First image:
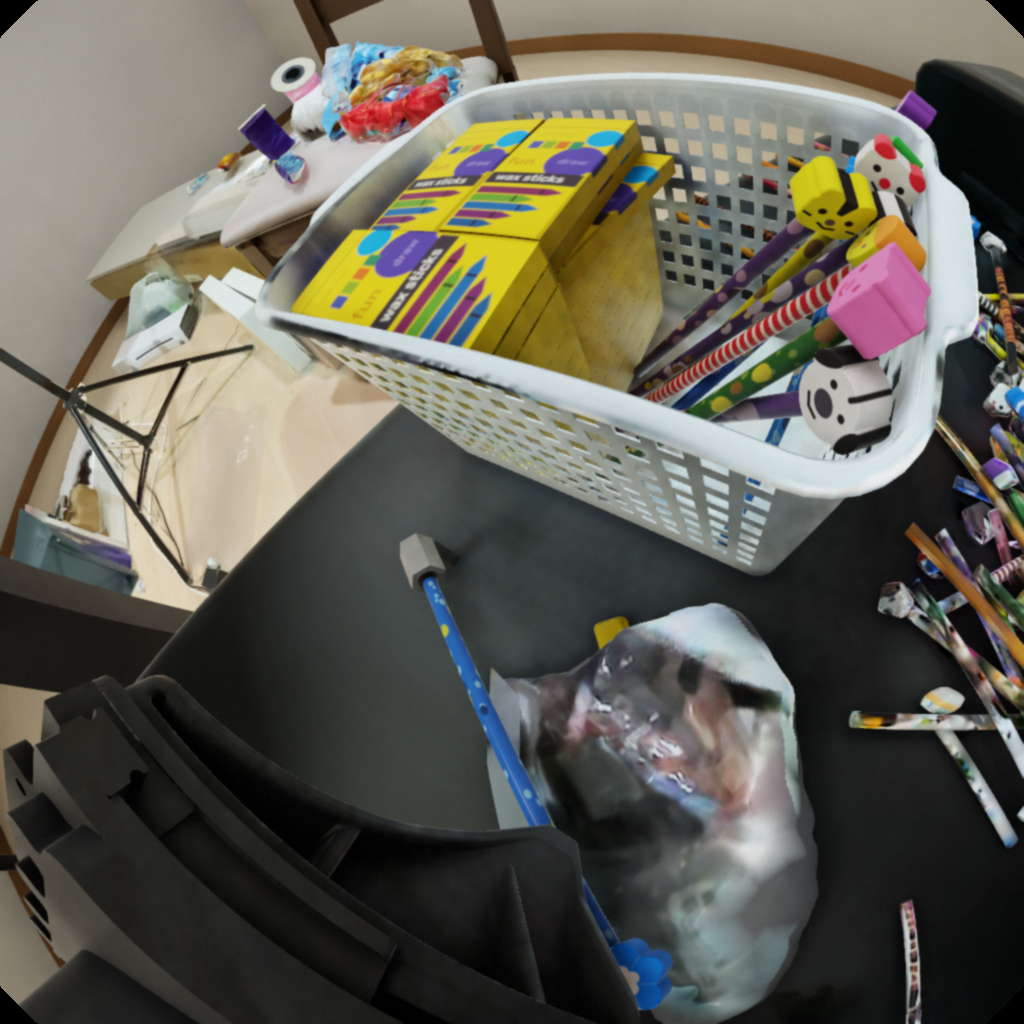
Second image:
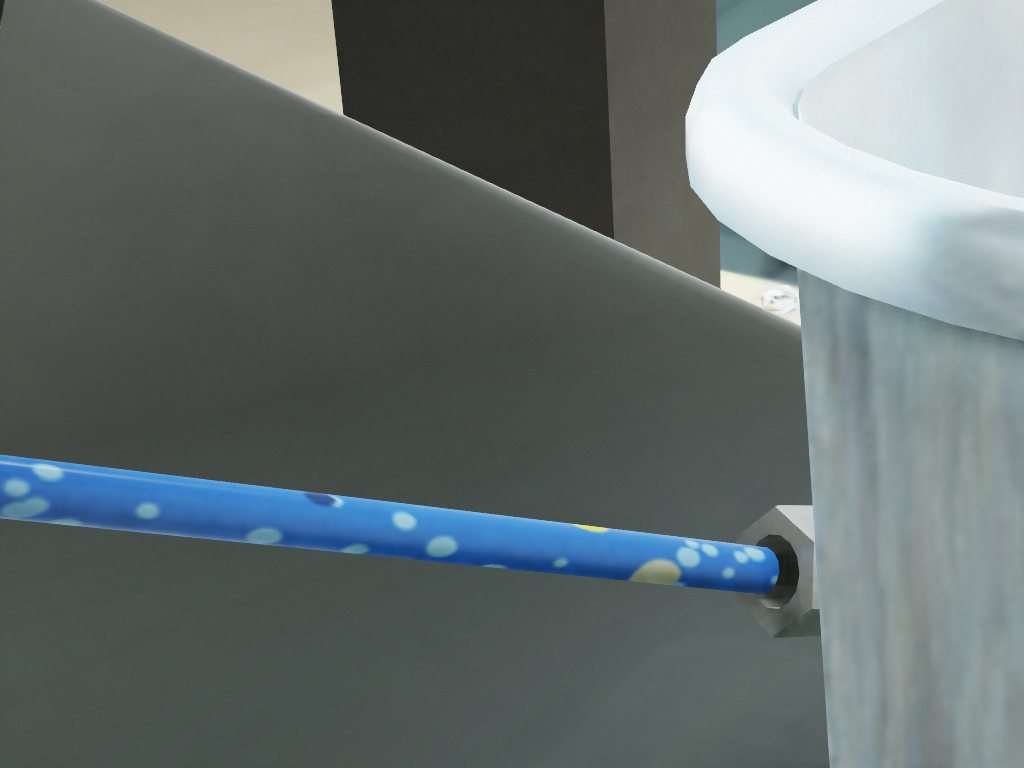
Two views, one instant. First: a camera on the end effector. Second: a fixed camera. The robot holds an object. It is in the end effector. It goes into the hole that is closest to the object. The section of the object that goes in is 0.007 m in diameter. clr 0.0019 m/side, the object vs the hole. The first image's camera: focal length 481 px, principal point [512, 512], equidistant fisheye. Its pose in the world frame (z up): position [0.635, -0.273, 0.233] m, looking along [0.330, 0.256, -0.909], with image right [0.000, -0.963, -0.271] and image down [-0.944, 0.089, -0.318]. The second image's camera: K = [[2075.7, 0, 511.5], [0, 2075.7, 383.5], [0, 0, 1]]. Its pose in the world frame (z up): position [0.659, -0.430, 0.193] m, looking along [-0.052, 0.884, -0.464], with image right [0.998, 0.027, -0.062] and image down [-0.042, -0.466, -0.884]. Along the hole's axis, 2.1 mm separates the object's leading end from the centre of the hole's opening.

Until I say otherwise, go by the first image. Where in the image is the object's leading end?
[429, 582]

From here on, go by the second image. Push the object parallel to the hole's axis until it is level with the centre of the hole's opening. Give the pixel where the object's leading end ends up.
[772, 570]

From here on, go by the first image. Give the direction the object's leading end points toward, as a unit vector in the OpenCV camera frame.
[-0.38, -0.48, 0.79]

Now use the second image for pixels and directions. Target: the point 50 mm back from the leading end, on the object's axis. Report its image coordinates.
[501, 542]

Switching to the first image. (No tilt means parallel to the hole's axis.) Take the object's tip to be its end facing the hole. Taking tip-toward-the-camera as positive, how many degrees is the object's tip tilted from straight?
-7 degrees

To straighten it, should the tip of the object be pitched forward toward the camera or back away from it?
The tip should be pitched forward toward the camera.

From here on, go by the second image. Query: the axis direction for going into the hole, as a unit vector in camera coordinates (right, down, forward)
[0.81, 0.04, 0.58]

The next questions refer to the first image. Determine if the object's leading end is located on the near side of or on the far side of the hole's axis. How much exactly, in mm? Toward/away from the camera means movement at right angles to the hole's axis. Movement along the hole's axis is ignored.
0.0 mm

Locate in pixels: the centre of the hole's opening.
[428, 579]

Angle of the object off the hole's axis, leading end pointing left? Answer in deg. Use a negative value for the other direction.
0

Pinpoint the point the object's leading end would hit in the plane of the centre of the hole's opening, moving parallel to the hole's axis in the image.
[428, 579]

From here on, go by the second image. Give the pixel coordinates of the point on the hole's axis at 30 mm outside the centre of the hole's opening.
[613, 573]

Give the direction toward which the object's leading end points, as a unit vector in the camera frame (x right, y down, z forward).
[0.76, 0.13, 0.64]

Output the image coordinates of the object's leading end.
[762, 570]

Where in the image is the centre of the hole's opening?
[773, 571]

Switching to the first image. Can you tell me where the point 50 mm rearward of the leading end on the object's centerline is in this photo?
[461, 656]

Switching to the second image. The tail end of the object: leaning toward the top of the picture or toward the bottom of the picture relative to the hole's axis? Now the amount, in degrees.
up, 5°

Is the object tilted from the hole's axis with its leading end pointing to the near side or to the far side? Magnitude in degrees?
far side, 5°

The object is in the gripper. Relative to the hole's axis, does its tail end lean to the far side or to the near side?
near side
